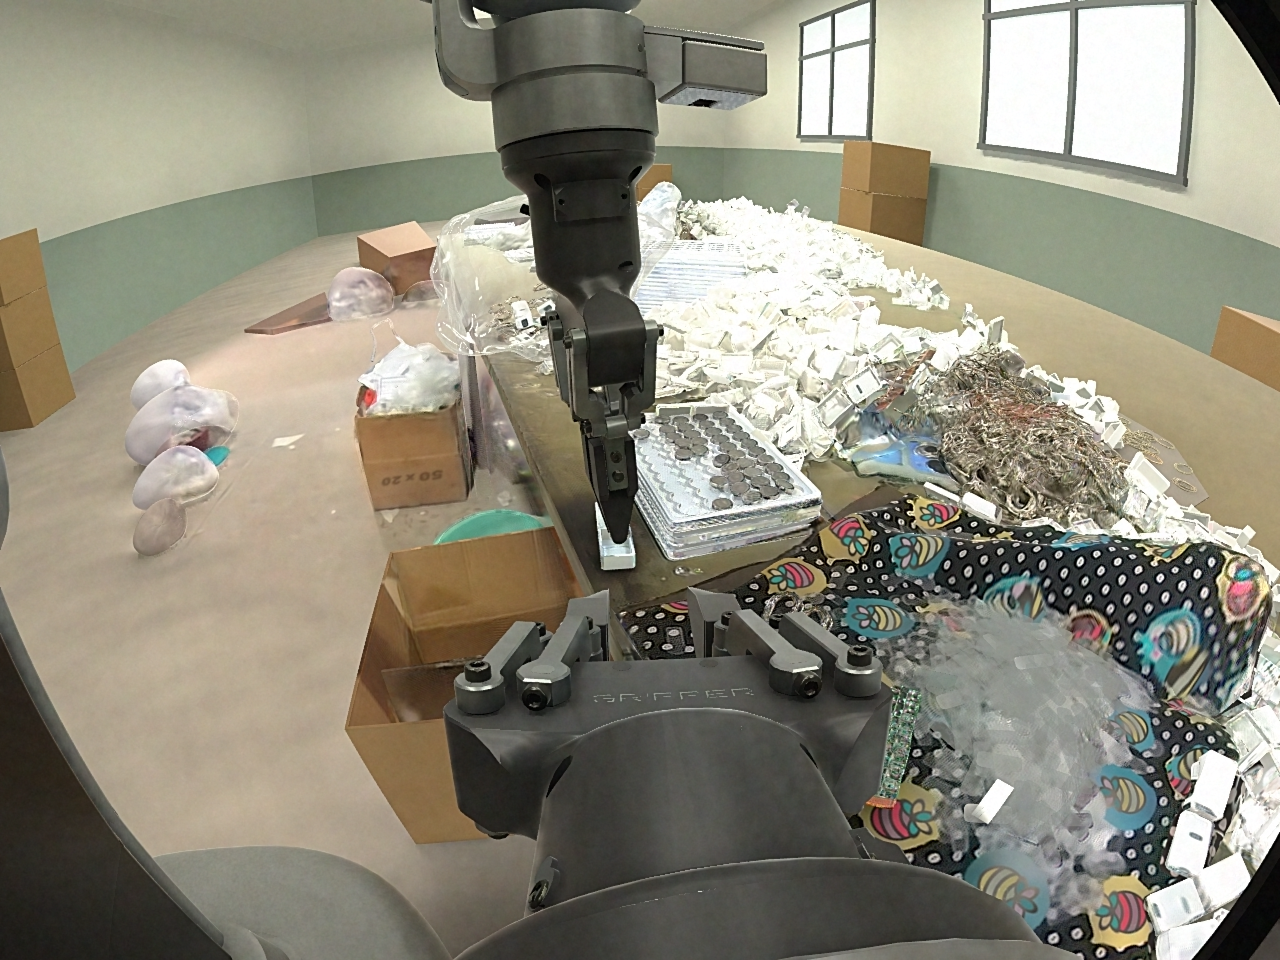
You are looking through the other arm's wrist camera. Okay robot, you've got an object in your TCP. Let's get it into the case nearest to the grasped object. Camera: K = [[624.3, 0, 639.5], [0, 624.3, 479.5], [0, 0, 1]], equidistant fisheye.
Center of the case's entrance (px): [616, 541]
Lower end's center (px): [620, 537]
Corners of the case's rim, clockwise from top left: [600, 528], [628, 527], [632, 553], [603, 555]
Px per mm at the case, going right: 1.9
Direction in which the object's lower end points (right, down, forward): [0.11, 0.91, 0.39]
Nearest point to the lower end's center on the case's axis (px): [616, 536]
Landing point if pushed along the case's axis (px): [620, 542]
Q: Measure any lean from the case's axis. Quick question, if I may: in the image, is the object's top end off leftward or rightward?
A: It is off 5.7° leftward.
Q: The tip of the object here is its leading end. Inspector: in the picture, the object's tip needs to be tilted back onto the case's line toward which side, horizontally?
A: Left
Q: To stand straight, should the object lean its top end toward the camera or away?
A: toward
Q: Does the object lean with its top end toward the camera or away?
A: away
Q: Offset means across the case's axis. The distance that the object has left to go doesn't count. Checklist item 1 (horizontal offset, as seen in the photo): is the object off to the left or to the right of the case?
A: Right
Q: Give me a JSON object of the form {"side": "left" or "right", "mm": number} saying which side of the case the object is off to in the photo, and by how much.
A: {"side": "right", "mm": 2.3}
